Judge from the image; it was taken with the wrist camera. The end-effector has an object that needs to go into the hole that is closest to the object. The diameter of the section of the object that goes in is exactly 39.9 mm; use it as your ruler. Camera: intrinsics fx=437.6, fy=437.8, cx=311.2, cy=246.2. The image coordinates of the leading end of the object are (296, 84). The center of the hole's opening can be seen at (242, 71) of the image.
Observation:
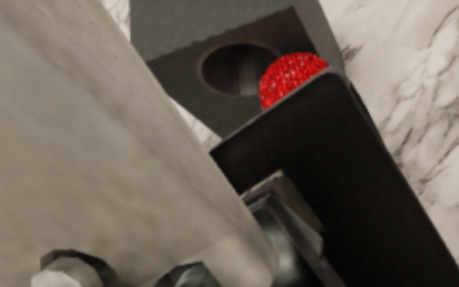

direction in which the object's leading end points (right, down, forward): [-0.20, -0.83, 0.51]
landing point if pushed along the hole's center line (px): (293, 64)
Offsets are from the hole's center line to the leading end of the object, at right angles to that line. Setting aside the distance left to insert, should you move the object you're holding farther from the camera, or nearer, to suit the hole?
Farther
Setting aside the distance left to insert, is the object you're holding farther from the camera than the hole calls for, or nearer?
Nearer
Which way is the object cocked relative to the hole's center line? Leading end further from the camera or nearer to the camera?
further
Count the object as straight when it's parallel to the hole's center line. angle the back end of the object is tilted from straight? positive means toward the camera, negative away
+18°
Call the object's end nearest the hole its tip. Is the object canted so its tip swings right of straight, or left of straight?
Left
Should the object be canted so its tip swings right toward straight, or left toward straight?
Right
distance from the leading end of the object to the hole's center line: 26.8 mm
